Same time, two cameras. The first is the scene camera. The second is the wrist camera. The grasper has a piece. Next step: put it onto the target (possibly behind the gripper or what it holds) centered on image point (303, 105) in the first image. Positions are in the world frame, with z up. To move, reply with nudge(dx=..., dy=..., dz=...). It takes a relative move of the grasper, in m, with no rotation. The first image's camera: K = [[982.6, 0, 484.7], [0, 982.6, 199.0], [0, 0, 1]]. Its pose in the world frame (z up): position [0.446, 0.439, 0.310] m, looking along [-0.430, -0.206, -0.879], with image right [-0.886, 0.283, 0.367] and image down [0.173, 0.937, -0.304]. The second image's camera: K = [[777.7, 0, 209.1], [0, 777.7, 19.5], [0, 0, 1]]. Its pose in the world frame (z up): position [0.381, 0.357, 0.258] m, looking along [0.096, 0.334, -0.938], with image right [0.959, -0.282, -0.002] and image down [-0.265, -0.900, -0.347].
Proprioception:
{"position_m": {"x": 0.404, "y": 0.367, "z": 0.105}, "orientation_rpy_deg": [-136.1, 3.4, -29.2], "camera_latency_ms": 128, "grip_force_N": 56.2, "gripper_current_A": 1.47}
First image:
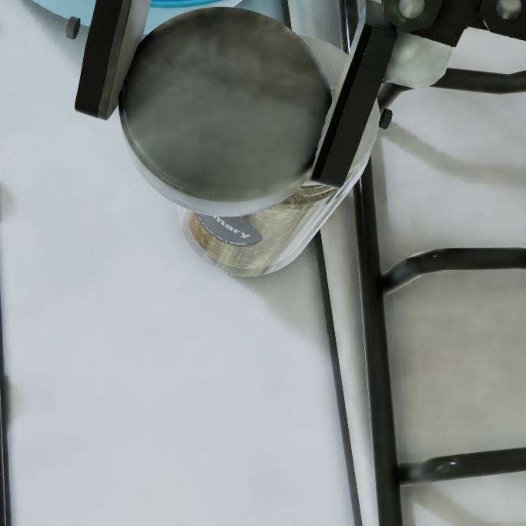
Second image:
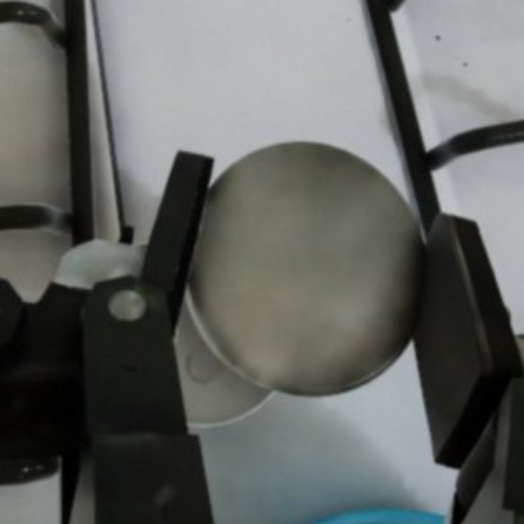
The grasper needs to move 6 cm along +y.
nudge(dx=0.000, dy=0.060, dz=0.000)
